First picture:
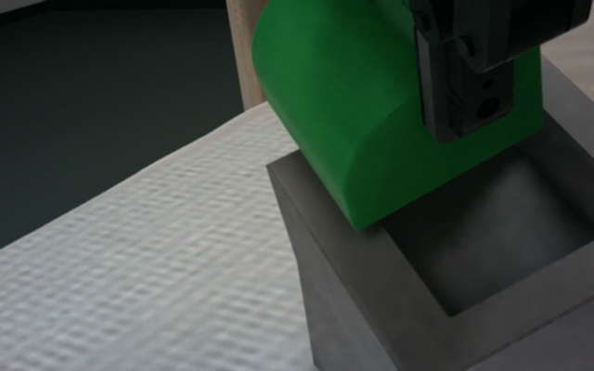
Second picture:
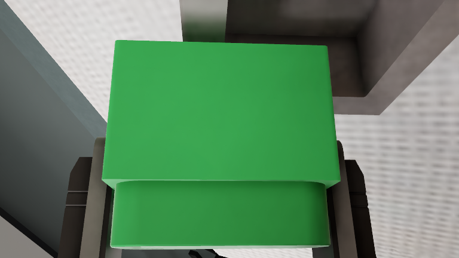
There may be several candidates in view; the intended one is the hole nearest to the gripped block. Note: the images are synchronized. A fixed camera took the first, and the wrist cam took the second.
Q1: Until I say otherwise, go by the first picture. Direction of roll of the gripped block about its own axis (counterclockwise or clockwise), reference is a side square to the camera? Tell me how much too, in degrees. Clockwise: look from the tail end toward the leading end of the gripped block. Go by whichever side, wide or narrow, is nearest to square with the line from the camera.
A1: 20° counterclockwise

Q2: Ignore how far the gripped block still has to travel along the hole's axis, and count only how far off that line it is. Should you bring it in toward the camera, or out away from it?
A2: In toward the camera

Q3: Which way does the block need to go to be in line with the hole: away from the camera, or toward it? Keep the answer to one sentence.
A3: It needs to go toward the camera.

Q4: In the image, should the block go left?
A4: No

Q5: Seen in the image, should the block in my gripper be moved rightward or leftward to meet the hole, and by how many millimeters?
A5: Rightward, 23.4 mm

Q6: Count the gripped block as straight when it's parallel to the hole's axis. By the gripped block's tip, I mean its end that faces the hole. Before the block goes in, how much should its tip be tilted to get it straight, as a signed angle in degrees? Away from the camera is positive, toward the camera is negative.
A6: -2°
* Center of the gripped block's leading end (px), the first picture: [397, 111]
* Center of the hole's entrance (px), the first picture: [484, 187]
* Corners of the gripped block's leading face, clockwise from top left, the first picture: [265, 98], [432, 9], [545, 126], [356, 232]
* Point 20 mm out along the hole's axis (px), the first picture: [483, 142]
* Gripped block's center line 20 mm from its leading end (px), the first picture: [386, 66]
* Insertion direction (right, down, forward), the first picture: [0.18, 0.62, 0.77]
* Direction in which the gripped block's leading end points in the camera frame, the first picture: [0.24, 0.58, 0.78]
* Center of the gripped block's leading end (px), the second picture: [218, 87]
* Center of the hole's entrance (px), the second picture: [311, 54]
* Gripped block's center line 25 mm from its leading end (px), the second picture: [218, 154]
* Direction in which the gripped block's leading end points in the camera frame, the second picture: [-0.01, -0.95, 0.32]
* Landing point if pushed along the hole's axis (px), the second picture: [219, 65]
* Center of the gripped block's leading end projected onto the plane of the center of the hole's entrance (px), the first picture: [400, 132]

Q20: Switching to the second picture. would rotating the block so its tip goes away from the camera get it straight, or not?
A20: yes

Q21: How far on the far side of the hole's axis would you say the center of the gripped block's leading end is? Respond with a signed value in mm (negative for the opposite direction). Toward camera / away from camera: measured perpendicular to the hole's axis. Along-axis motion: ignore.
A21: 3.7

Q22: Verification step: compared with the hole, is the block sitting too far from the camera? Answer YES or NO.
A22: YES
